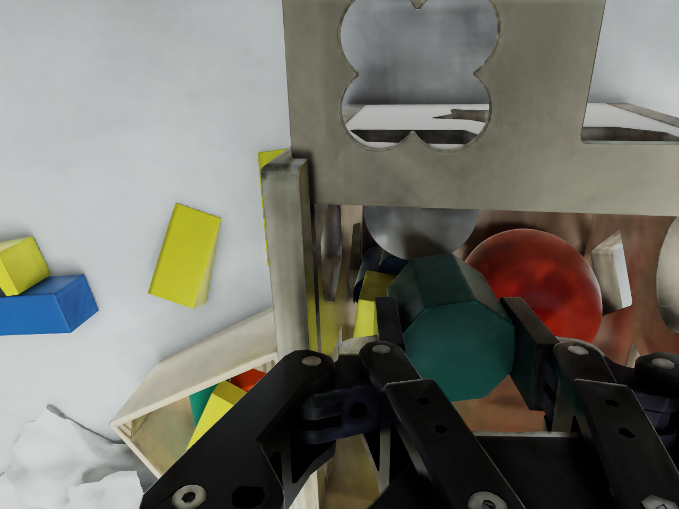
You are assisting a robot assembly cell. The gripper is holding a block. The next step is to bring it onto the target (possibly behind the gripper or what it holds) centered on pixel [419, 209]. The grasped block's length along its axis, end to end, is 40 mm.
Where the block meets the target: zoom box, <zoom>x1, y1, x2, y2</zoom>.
<zoom>200, 70, 590, 460</zoom>
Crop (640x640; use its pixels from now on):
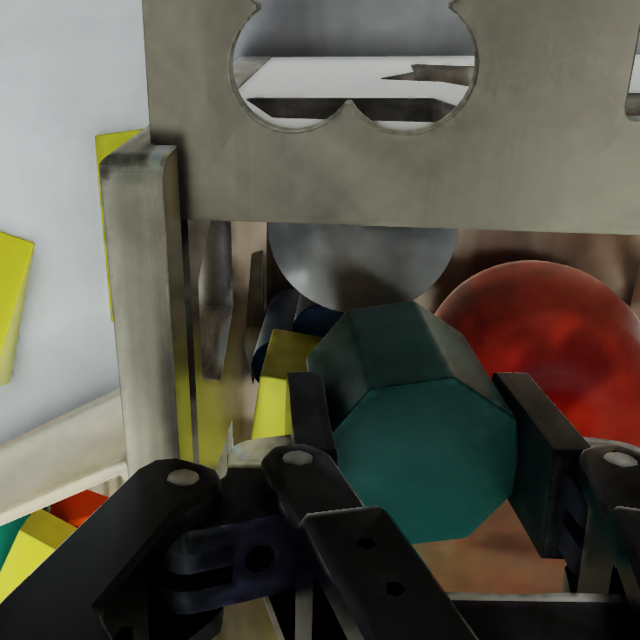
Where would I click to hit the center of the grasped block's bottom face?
(387, 374)
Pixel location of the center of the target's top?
(360, 228)
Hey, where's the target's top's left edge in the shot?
(266, 230)
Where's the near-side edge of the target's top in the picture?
(360, 133)
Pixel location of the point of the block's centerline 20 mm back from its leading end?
(401, 415)
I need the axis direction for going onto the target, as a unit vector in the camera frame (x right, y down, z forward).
[0.17, -0.40, 0.90]
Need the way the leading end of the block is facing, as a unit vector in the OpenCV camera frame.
[0.03, -0.36, 0.93]
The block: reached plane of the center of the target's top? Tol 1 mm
No
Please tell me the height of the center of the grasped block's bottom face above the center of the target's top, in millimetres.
31.5
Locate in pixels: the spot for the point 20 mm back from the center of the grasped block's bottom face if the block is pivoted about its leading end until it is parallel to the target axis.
(388, 418)
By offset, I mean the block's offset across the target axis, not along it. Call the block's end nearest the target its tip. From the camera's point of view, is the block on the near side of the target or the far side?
The far side.
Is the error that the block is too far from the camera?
Yes
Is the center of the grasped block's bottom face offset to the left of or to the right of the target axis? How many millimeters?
6.9 mm right
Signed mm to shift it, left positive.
6.9 mm
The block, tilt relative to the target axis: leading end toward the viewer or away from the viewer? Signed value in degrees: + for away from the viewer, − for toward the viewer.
+2
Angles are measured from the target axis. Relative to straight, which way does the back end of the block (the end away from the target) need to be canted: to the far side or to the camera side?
Far side
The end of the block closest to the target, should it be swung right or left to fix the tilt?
It should be swung right.
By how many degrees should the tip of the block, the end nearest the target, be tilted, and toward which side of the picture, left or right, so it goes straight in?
8° to the right
